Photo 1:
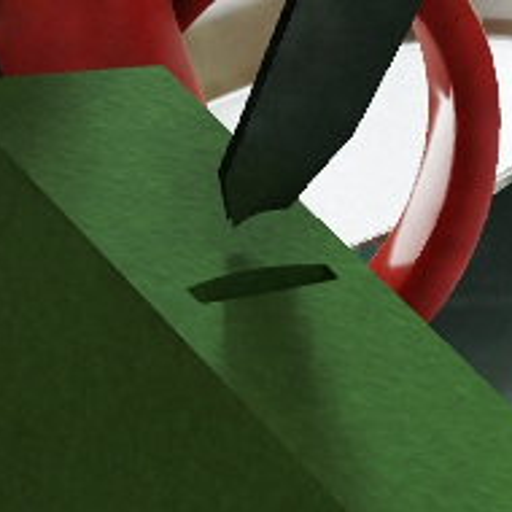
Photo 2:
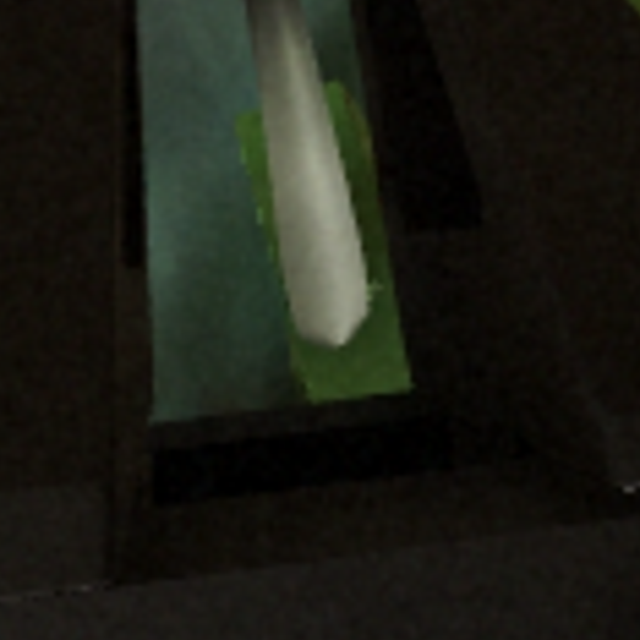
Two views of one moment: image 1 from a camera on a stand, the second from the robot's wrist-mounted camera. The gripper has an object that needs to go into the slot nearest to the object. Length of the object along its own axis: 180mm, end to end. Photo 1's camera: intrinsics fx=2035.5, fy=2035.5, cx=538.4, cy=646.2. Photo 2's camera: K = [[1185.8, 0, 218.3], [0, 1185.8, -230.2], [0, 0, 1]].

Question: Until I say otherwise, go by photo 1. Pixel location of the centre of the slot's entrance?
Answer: (262, 280)

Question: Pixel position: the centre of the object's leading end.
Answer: (255, 212)

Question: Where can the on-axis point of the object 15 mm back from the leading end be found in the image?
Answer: (309, 103)

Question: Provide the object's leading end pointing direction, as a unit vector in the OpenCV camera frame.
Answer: [-0.41, 0.43, 0.81]

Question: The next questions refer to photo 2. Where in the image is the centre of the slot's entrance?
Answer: (346, 301)

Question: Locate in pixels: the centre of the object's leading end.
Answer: (337, 342)

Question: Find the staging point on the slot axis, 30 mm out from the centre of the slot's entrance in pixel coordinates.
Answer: (315, 281)

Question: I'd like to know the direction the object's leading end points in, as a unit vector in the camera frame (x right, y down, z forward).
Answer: [0.15, 0.74, 0.65]

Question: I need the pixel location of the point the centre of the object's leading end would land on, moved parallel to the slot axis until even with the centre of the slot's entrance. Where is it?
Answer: (338, 342)

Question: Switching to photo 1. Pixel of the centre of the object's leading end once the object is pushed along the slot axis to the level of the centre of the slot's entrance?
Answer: (249, 228)

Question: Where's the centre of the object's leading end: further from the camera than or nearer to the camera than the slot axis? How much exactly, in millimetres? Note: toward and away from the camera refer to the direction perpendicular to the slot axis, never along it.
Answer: 7.3 mm further

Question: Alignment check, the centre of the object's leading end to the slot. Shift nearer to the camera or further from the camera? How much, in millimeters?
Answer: 7.3 mm nearer

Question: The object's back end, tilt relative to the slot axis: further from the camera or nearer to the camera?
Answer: Nearer

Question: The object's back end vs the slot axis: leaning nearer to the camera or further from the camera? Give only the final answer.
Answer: Nearer

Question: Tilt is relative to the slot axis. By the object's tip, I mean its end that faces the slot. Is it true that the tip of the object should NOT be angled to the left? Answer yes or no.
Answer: yes
